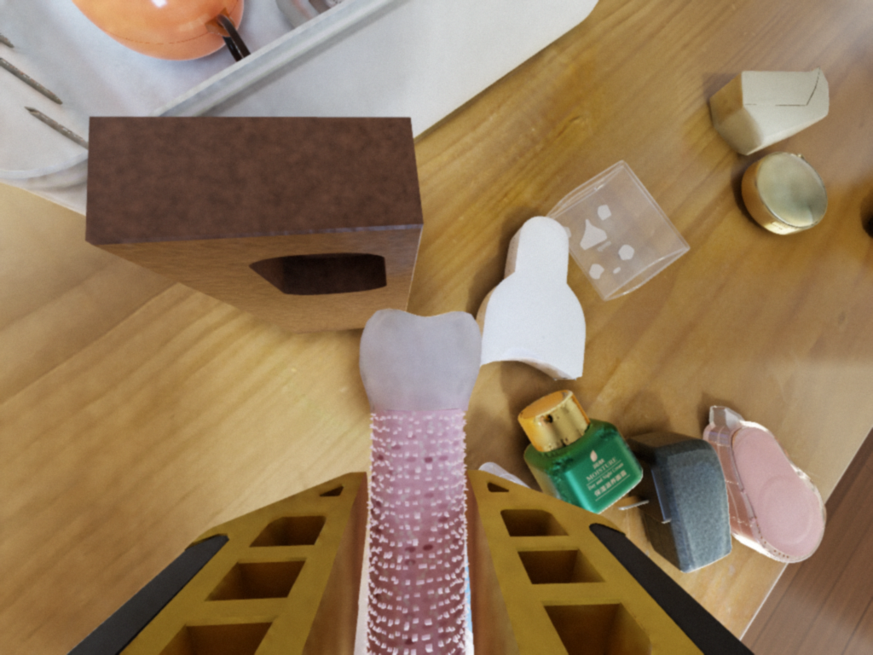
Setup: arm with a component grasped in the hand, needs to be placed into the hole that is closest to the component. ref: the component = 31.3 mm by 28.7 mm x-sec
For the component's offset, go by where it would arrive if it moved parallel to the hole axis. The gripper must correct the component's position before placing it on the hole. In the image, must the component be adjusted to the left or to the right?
To the left

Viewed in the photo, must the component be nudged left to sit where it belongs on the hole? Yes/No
Yes

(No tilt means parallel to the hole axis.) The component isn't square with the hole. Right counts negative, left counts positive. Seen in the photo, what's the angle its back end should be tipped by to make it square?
-7°
